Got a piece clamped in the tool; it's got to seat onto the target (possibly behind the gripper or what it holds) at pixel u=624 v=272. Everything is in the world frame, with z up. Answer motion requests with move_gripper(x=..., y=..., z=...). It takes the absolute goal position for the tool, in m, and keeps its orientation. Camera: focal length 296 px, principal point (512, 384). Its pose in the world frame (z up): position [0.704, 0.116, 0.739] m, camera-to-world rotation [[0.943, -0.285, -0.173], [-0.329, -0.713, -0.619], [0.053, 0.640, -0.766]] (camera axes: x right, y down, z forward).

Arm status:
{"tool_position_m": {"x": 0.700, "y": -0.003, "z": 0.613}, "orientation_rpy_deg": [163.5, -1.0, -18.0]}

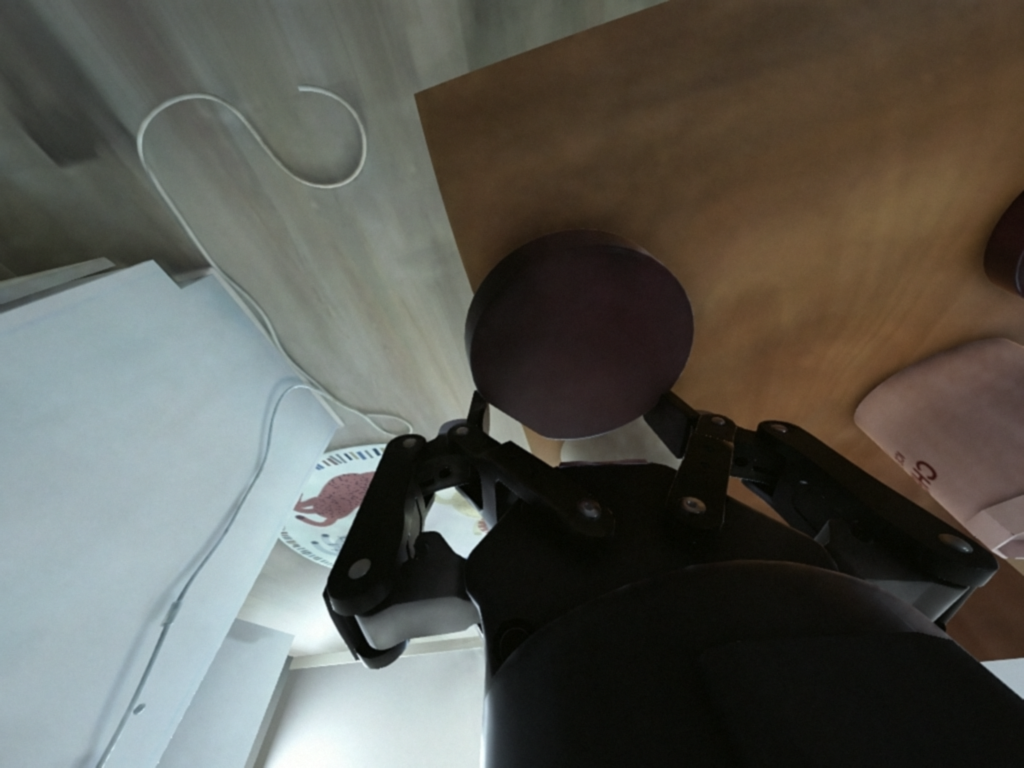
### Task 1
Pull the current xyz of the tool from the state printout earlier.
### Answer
{"x": 0.700, "y": -0.003, "z": 0.613}

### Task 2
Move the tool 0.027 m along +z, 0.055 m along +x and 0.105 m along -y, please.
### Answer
move_gripper(x=0.755, y=-0.108, z=0.640)

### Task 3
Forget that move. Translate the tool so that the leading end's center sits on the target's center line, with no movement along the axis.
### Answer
move_gripper(x=0.735, y=0.013, z=0.613)
